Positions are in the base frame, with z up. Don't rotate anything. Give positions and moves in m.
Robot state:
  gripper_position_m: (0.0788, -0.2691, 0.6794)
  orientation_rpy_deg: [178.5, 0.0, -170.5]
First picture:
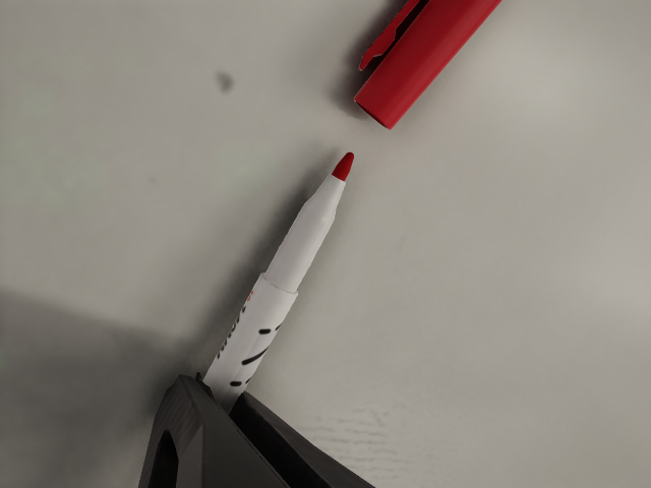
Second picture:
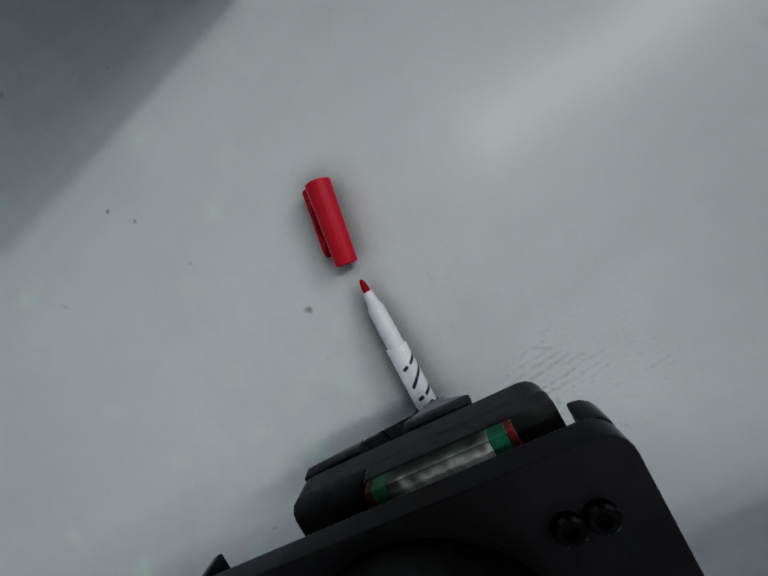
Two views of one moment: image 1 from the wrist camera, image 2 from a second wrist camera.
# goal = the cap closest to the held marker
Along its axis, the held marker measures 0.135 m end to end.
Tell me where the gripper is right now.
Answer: (0.0788, -0.2691, 0.6794)
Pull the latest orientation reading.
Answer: [178.5, 0.0, -170.5]
